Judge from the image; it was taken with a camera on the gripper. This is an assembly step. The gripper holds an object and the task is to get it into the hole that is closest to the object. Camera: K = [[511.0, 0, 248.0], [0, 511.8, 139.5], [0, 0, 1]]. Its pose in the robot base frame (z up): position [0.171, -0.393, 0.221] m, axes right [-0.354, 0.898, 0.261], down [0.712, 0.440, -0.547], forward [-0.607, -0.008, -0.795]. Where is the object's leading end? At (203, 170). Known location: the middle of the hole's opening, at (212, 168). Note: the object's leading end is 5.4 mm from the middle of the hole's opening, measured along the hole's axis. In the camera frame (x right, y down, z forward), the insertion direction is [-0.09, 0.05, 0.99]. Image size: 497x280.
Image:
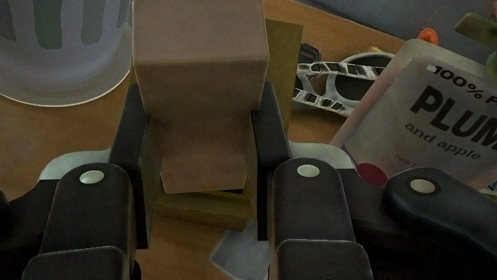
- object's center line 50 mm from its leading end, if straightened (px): (204, 172)
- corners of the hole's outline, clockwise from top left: (176, 136), (256, 149), (249, 199), (168, 187)

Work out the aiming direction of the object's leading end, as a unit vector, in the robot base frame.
[-0.24, 0.11, -0.96]
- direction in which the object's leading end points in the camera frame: [-0.07, 0.41, 0.91]

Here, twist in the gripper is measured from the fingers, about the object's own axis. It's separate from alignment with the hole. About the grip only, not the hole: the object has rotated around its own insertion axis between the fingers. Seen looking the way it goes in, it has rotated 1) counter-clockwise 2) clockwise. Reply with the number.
1

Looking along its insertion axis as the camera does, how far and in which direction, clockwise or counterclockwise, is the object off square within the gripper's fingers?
It's 2° counterclockwise off square in the fingers.

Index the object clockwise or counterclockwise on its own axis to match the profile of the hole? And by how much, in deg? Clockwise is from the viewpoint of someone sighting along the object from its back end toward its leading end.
clockwise, 12°

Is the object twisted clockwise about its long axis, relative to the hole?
no

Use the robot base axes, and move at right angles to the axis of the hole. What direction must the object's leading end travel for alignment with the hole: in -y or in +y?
+y
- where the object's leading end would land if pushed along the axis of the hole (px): (203, 170)

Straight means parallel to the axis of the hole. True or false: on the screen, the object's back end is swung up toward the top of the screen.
True

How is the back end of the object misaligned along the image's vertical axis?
Tilted up
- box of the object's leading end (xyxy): [164, 147, 244, 194]
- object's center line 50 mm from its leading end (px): (201, 93)

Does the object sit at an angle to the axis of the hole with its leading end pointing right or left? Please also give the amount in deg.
right, 1°
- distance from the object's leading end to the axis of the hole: 3.1 mm
